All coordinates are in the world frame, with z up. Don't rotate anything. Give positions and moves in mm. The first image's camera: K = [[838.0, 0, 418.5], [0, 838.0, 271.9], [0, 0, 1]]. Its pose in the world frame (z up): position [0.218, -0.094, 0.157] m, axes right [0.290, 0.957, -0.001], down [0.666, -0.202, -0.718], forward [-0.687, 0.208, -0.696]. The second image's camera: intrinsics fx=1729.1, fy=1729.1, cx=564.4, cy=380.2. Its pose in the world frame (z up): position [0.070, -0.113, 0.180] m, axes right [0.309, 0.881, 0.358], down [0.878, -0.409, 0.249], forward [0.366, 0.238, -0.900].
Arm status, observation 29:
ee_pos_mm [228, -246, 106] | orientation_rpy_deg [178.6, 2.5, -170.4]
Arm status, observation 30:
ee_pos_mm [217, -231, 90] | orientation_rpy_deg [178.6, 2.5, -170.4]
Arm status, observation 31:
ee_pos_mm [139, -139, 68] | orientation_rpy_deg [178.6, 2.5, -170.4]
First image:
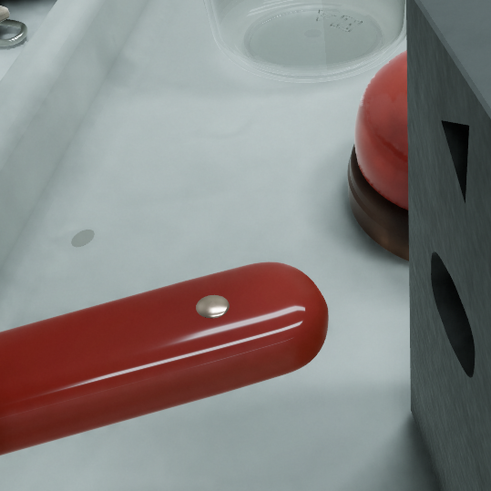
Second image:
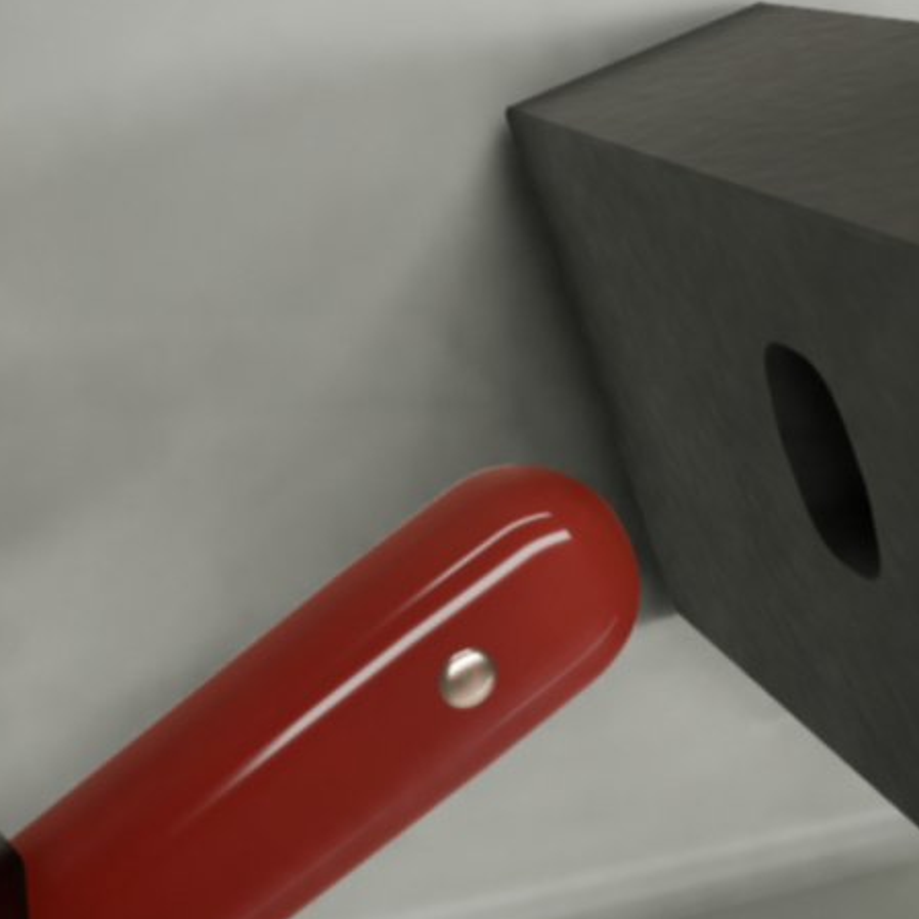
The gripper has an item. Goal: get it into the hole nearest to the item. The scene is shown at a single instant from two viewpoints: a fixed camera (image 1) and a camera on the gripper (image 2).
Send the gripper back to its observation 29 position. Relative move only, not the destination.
[89, -107, 38]

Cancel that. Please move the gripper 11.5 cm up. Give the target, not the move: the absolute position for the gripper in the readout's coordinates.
[139, -139, 183]

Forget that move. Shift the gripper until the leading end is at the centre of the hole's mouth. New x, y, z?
[144, -120, 65]
